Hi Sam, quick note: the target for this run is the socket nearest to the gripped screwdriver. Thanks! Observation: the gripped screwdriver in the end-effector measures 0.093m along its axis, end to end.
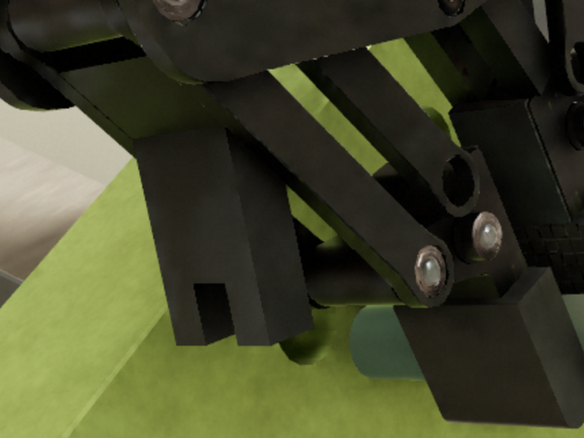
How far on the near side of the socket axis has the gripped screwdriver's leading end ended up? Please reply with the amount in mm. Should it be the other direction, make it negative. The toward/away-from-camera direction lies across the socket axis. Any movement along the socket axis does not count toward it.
-5.3
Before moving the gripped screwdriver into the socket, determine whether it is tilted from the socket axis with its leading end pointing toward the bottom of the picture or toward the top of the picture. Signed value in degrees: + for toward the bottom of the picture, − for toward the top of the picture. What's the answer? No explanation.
0
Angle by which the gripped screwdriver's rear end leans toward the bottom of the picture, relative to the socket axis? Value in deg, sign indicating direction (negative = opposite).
0
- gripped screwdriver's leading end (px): (369, 341)
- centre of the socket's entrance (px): (306, 321)
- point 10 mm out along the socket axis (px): (362, 320)
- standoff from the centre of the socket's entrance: 6.4 mm
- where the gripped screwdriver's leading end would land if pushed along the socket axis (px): (334, 341)
